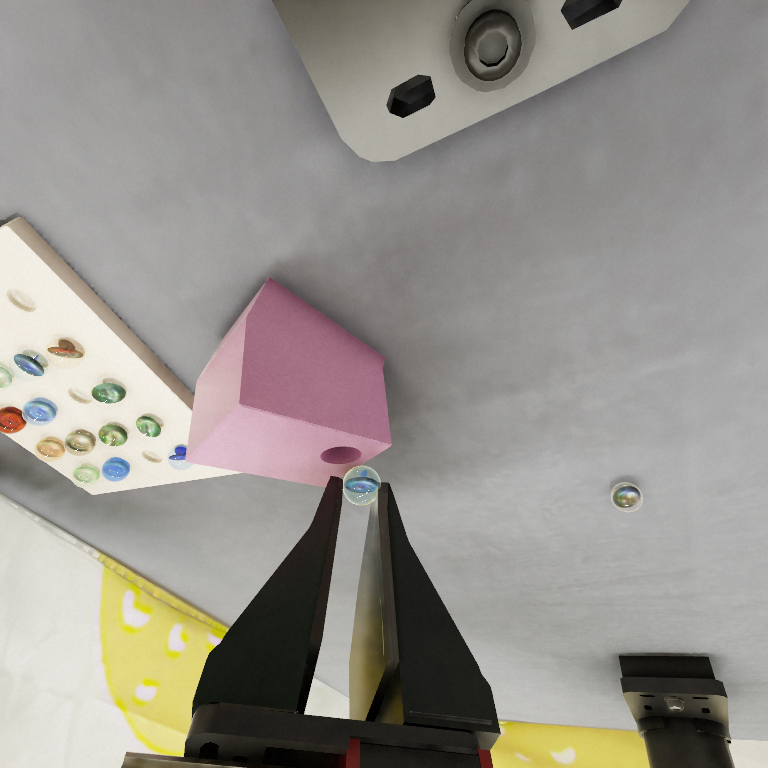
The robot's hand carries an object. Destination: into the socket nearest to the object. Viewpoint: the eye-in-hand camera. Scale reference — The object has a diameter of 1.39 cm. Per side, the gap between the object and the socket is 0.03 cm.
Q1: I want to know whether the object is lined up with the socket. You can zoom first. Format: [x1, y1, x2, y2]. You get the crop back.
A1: [300, 410, 430, 540]
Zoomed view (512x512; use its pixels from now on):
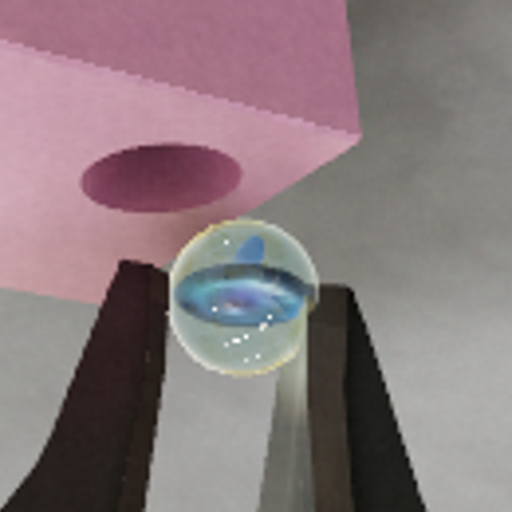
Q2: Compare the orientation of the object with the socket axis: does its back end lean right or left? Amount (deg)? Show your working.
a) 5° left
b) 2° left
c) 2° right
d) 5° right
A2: Leading end at (245, 229)
10 mm back along its center line: (242, 327)
If it were straight, that would be at (252, 331)
The difference has a component of 10.4 px left
At about 11.07 px/mm, that's 10.4 / 11.07 = 0.9 mm
Its back end leans asin(0.9 / 10) = 5° that way, so its leading end points right
Answer: a
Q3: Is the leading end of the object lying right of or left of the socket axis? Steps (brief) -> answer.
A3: Leading end at (245, 229), socket at (161, 179)
Gap along the axis ≈ 1.5 mm
Pushed straight in, it lands at (243, 214)
Its miss has a component of 79.8 px right
Scale that way ≈ 10.91 px/mm
Offset = 79.8 / 10.91 = 7.3 mm
Answer: Right
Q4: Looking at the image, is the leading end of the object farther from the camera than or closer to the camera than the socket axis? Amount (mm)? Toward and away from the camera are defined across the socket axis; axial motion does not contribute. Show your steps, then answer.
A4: Leading end at (245, 229), socket at (161, 179)
Gap along the axis ≈ 1.5 mm
Pushed straight in, it lands at (243, 214)
Its miss has a component of 40.8 px farther from the camera
Scale that way ≈ 4.52 px/mm
Offset = 40.8 / 4.52 = 9.0 mm
Answer: 9.0 mm farther
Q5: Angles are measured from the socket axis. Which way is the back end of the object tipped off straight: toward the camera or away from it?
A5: The back end is tipped toward the camera.
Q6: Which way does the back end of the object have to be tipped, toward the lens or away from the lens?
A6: Away from the lens
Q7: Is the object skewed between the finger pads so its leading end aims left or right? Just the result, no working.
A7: Left
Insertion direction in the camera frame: [-0.10, -0.83, 0.55]
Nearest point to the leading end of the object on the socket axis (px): (162, 195)
